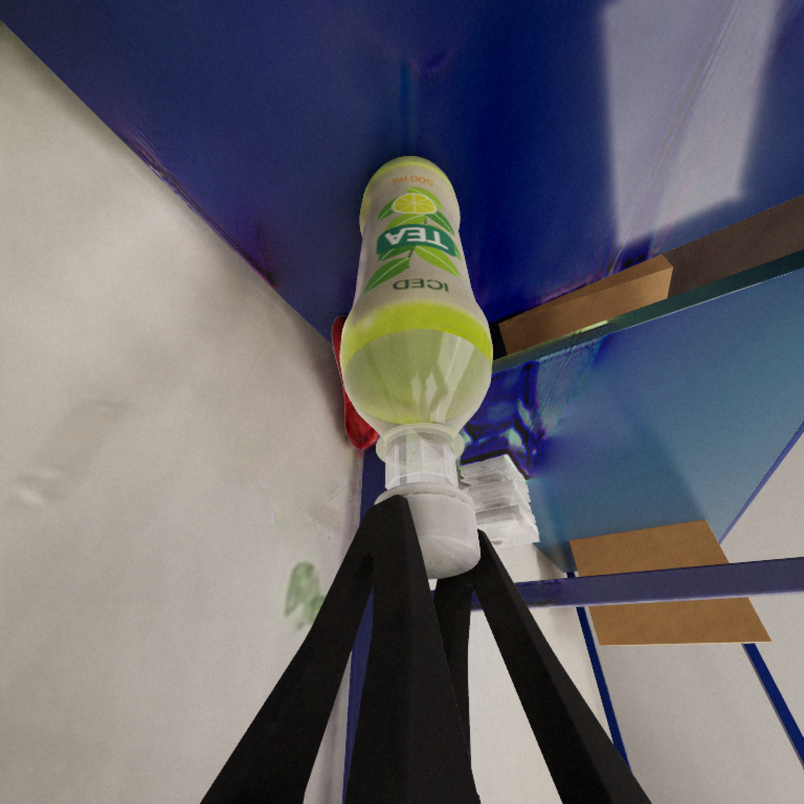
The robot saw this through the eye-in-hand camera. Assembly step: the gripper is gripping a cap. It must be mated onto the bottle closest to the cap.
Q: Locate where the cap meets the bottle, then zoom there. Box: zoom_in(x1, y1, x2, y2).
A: zoom_in(360, 440, 550, 630)
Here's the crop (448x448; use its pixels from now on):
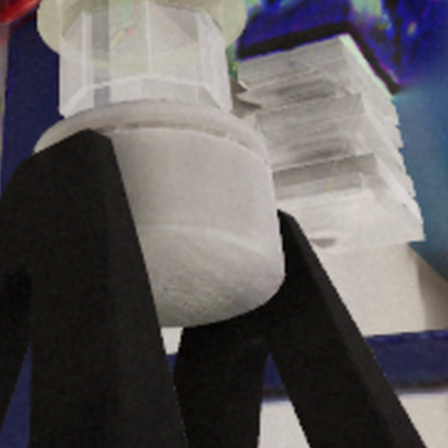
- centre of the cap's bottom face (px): (149, 163)
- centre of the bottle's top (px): (146, 110)
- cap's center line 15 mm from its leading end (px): (154, 279)
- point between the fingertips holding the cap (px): (161, 185)
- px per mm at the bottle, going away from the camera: 2.7
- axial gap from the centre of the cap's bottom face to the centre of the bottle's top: 9 mm
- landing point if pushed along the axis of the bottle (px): (146, 97)
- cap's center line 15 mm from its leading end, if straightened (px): (156, 285)

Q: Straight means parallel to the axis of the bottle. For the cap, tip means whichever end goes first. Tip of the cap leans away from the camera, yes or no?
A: Yes

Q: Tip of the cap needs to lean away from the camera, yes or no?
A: No

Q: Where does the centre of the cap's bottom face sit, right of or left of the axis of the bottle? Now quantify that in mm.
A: 0 mm

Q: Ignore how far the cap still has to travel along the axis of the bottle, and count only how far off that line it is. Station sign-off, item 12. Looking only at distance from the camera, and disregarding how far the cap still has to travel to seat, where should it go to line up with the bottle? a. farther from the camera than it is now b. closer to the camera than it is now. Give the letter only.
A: a

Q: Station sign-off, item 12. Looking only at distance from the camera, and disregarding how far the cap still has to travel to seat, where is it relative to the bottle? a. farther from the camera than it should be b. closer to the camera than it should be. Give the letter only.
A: b
